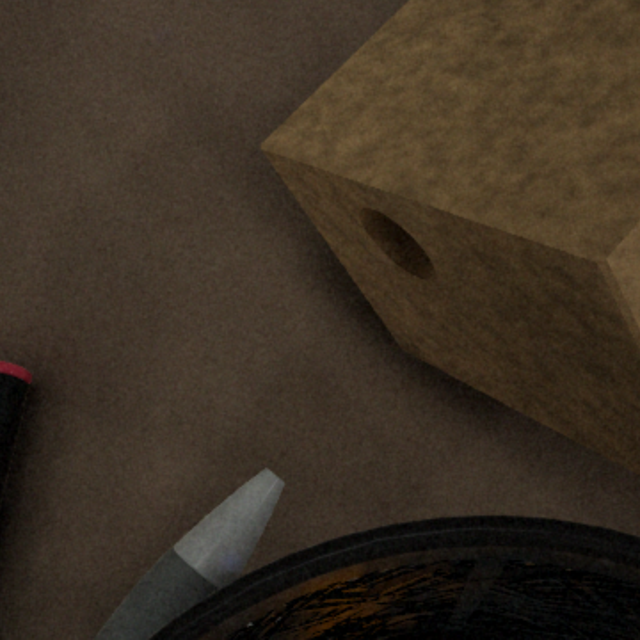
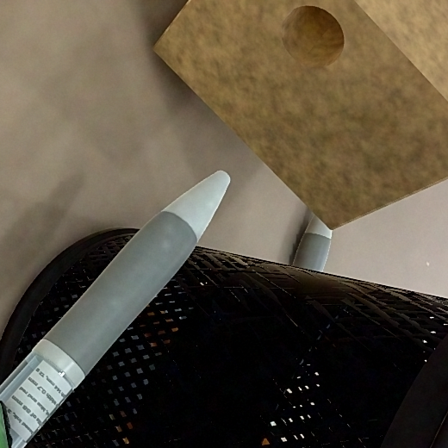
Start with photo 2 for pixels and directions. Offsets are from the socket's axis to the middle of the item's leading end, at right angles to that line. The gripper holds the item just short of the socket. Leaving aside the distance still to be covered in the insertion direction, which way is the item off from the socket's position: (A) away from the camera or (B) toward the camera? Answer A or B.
A
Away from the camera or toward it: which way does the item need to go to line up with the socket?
toward
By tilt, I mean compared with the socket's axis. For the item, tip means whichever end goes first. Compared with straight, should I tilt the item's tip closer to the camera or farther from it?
Farther from the camera.
